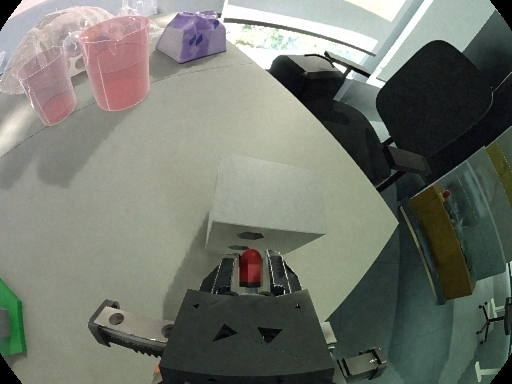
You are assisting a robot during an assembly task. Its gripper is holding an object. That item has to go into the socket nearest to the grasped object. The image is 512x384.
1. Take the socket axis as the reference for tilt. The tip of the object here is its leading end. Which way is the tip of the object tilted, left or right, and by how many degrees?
Left, 3 degrees
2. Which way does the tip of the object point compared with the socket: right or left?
Left
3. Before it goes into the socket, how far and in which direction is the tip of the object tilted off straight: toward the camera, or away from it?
8° toward the camera
